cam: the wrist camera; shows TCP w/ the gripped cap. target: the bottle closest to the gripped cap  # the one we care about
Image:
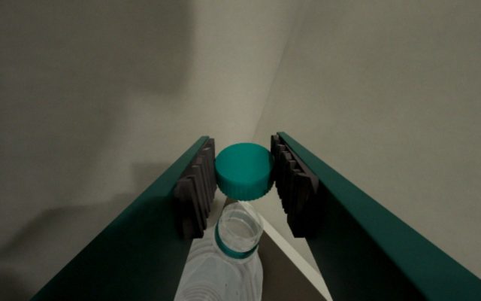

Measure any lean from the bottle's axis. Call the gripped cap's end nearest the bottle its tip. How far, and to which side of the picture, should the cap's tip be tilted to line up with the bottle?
15° to the left

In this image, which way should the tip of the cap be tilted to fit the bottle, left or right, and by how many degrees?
Left, 15 degrees

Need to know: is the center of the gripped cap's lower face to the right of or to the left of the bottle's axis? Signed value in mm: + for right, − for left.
-8.4

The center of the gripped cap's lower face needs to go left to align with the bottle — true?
no

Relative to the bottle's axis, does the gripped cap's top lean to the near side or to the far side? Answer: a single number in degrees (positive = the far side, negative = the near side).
-20

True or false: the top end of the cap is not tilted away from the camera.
True

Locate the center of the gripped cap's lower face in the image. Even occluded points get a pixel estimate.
(245, 175)

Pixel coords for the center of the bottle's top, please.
(243, 218)

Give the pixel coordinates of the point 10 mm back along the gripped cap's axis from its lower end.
(244, 162)

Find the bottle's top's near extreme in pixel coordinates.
(236, 237)

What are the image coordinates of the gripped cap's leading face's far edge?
(251, 157)

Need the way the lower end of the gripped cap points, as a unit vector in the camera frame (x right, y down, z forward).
[0.06, 0.79, 0.61]

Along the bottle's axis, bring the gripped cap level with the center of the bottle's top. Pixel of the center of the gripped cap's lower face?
(230, 214)
